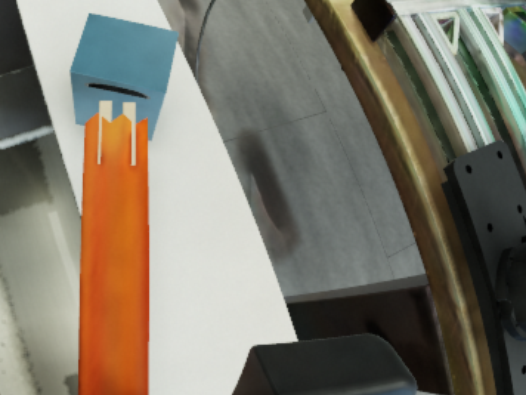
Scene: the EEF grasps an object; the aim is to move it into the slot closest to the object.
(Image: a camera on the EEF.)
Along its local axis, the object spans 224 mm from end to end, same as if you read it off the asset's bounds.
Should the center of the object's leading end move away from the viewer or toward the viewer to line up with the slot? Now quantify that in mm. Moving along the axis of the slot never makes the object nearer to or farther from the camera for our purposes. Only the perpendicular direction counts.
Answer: 9 mm away
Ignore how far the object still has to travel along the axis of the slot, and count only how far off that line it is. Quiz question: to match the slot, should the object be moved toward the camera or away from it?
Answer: Away from it
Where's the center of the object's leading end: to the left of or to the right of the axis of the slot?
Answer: right
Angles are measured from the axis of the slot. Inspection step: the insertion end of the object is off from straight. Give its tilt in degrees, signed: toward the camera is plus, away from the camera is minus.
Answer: -2°
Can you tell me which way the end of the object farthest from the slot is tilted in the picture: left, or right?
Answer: Right
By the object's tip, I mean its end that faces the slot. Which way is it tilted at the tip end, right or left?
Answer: left
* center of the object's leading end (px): (117,102)
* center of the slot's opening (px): (117,89)
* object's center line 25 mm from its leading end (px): (116,159)
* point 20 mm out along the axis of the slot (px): (106,129)
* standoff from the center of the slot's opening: 11 mm
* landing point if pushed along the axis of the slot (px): (123,80)
